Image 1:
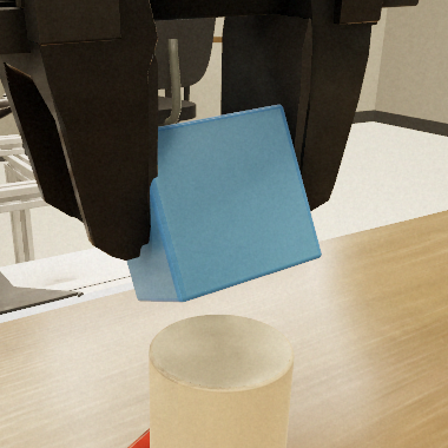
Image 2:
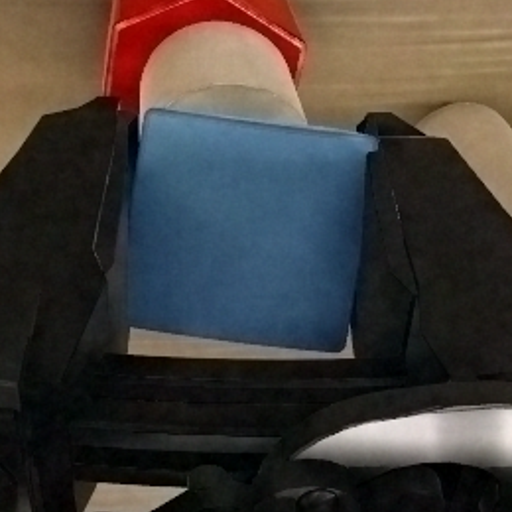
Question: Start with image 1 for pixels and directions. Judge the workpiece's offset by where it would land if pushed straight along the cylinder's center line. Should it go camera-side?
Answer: Yes.

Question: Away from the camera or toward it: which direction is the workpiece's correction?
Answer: Toward the camera.

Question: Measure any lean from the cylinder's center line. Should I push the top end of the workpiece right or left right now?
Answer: Right

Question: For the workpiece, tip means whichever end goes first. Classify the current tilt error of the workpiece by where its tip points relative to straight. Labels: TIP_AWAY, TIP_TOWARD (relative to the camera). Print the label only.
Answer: TIP_TOWARD

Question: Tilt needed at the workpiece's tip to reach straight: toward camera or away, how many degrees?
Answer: Away, 19°

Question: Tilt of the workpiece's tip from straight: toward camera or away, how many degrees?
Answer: Toward, 19°
